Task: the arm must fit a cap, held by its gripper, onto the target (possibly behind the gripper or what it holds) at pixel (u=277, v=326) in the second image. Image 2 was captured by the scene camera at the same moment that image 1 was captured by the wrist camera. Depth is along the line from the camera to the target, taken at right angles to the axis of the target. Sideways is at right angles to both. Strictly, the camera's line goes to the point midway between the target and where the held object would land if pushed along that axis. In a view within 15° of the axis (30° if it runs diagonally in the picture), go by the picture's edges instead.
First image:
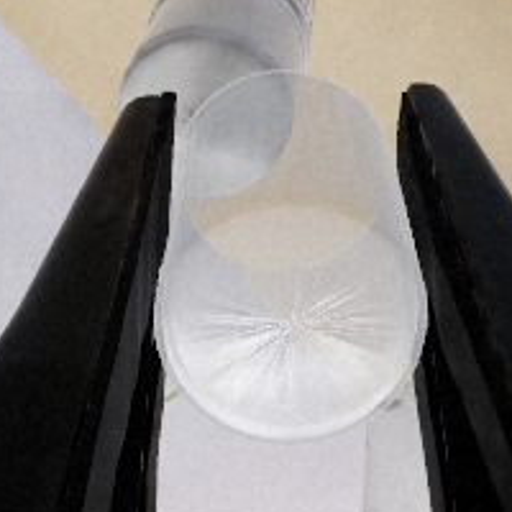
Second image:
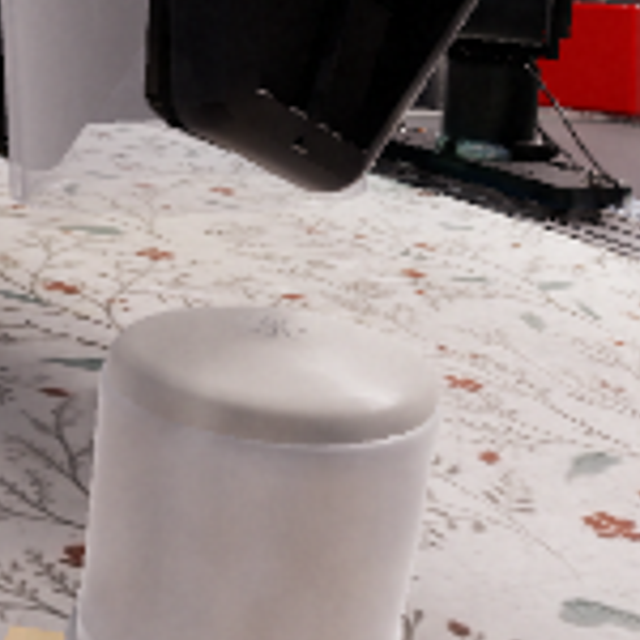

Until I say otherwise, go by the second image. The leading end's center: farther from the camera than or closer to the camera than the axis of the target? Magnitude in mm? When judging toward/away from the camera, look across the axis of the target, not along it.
farther, 9.1 mm
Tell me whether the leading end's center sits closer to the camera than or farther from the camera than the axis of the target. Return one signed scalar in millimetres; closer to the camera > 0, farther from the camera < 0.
-9.1
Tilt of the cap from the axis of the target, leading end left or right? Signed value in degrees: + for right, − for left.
5
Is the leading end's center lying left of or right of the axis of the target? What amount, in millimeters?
left, 6.9 mm
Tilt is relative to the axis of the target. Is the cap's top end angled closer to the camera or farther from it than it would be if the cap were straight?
It's angled farther from the camera.
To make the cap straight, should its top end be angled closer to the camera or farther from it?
It should be angled closer to the camera.
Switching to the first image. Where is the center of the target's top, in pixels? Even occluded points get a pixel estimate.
[199, 125]
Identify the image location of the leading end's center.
[284, 172]
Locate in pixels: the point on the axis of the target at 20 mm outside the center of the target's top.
[165, 224]
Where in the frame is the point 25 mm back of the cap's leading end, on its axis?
[291, 325]
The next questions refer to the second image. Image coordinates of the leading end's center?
[188, 191]
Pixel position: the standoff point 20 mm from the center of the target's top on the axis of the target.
[296, 17]
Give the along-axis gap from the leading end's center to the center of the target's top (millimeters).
6.8 mm
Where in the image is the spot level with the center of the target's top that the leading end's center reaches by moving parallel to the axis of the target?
[183, 283]
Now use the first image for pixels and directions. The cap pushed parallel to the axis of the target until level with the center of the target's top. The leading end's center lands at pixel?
[288, 141]
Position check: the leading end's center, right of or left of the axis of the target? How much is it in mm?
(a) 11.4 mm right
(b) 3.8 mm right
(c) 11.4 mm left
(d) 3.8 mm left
a
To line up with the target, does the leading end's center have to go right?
no
